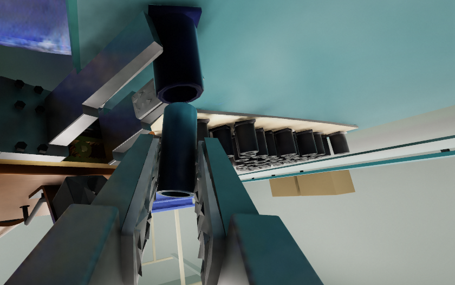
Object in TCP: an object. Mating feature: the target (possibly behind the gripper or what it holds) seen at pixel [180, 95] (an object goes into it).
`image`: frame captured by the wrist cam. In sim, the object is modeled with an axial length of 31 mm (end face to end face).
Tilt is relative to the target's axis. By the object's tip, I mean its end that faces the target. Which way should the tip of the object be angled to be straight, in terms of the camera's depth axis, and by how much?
Toward the camera, 11°
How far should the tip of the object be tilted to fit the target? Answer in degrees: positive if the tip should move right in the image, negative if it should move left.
-8°
